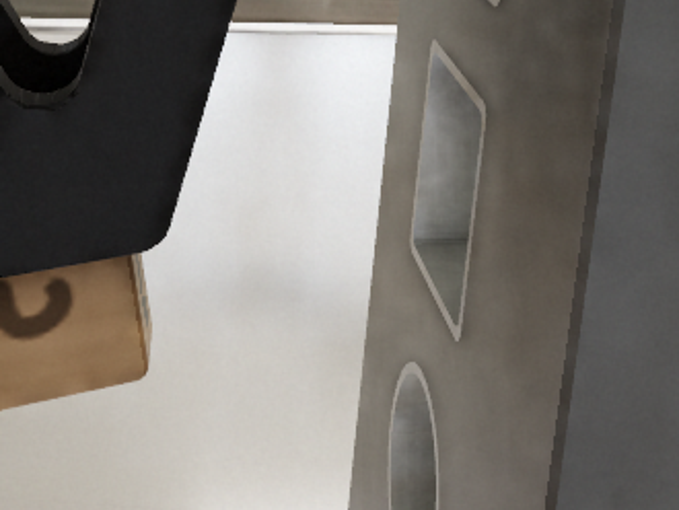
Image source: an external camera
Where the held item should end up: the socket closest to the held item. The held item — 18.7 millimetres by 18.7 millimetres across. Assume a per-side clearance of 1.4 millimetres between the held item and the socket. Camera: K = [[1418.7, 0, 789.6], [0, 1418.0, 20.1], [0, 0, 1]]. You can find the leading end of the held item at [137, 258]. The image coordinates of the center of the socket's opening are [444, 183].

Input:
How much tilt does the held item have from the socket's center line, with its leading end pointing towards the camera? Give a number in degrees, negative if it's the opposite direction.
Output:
5
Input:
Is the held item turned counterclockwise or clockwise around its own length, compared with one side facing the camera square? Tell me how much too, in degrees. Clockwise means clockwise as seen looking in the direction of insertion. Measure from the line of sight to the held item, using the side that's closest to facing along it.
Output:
clockwise, 9°
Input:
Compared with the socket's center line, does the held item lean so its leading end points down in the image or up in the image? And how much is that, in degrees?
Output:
up, 10°
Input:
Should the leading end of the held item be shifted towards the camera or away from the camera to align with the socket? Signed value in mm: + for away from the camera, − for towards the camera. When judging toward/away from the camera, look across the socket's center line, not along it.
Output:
-5.4
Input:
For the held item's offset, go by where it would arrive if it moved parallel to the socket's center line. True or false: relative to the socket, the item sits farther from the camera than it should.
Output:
True
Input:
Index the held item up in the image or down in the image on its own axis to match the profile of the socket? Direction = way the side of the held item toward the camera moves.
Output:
down
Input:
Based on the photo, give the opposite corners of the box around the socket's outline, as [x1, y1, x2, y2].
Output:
[412, 49, 483, 331]
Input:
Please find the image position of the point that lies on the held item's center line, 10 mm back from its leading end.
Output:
[16, 281]
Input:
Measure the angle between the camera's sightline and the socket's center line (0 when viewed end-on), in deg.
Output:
76°
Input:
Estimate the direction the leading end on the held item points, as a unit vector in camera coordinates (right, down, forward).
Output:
[0.91, -0.14, 0.39]
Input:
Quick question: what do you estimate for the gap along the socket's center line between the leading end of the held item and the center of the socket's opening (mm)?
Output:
27.1 mm
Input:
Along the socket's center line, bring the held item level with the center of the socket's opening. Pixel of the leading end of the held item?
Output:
[430, 250]
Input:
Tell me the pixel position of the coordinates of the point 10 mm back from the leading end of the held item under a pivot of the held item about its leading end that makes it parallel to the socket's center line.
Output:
[14, 262]
